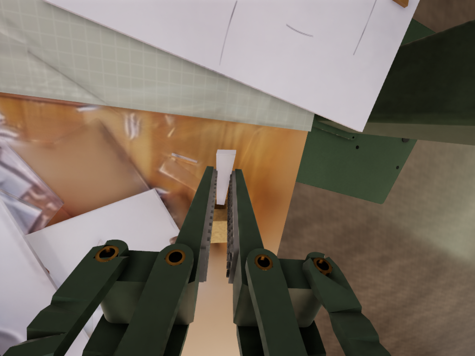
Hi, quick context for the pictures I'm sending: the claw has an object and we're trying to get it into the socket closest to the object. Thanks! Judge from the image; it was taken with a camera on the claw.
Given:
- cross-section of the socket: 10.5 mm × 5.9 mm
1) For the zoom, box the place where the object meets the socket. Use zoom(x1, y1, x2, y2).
zoom(160, 140, 260, 240)
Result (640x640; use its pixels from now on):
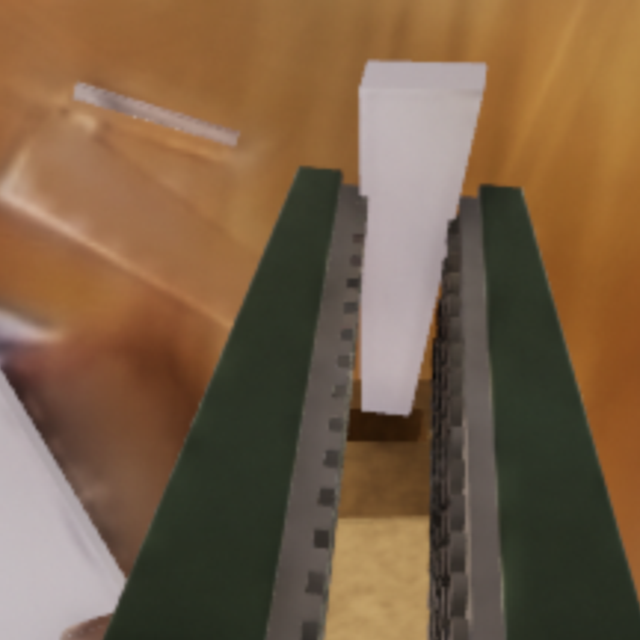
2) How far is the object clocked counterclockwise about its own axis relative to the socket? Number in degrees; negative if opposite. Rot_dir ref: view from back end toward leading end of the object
-12
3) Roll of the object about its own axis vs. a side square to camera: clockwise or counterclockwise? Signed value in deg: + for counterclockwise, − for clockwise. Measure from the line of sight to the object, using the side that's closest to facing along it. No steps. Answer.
-4
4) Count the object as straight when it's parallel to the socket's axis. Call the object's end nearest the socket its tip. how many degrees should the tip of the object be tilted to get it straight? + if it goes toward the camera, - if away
+11°
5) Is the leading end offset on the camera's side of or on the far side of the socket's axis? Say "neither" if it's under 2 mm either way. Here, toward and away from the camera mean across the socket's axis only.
neither
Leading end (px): (387, 402)
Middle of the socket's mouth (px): (385, 425)
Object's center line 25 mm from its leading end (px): (399, 278)
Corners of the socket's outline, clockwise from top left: (344, 409), (423, 409), (427, 442), (346, 442)
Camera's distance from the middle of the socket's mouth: 16.3 cm
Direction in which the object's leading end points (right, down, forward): [-0.12, 0.66, 0.74]
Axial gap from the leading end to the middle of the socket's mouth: 4.7 mm
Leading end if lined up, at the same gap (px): (388, 400)
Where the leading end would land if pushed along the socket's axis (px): (384, 427)
